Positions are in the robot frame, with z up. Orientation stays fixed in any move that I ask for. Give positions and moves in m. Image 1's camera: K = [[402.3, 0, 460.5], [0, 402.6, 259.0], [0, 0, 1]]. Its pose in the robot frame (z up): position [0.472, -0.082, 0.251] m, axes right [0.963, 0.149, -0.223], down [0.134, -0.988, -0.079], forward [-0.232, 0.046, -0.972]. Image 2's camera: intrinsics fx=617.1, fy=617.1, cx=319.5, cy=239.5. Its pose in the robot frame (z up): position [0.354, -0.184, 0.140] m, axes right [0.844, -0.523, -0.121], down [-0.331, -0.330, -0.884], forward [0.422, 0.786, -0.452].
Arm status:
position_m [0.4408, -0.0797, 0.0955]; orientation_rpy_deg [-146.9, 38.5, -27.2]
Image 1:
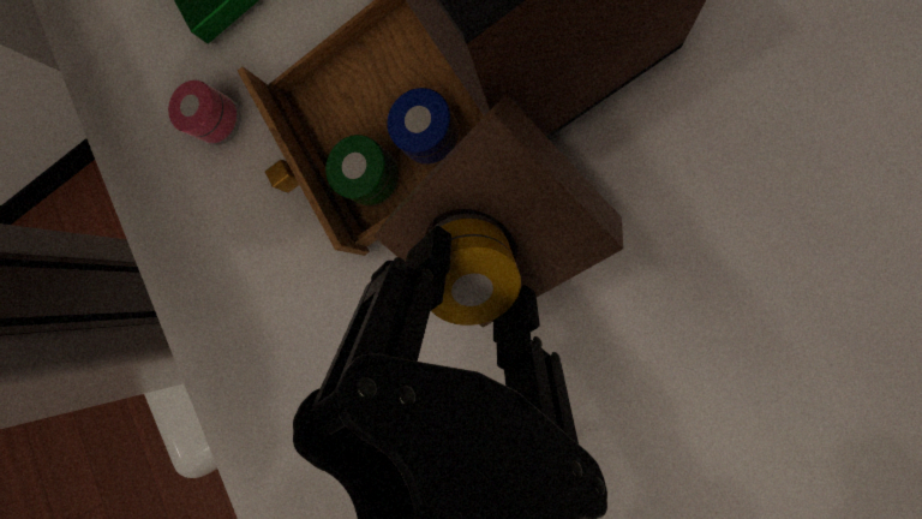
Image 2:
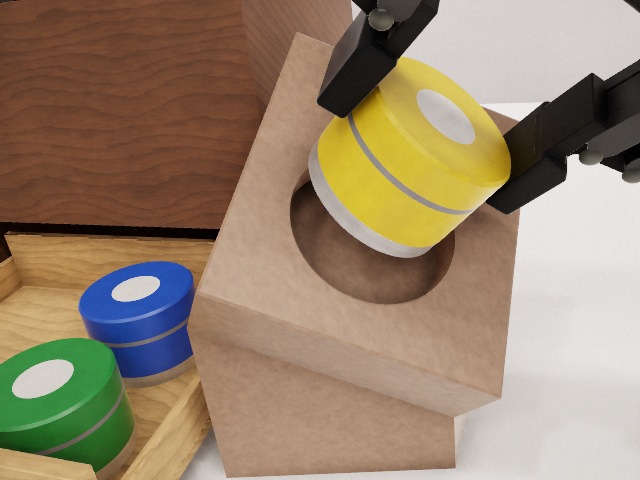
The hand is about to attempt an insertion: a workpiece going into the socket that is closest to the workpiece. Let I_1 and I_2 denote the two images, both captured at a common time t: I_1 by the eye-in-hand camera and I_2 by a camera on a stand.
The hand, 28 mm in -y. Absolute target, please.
[0.4408, -0.1077, 0.0955]

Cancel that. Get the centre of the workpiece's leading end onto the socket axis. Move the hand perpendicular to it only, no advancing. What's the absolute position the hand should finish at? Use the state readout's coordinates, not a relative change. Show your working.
Now at [0.4408, -0.0797, 0.0955]
Move by [0.0003, -0.0033, -0.0030]
x: 0.4408 + 0.0003 = 0.4411
y: -0.0797 - 0.0033 = -0.0830
z: 0.0955 - 0.0030 = 0.0925
Answer: [0.4411, -0.0830, 0.0925]
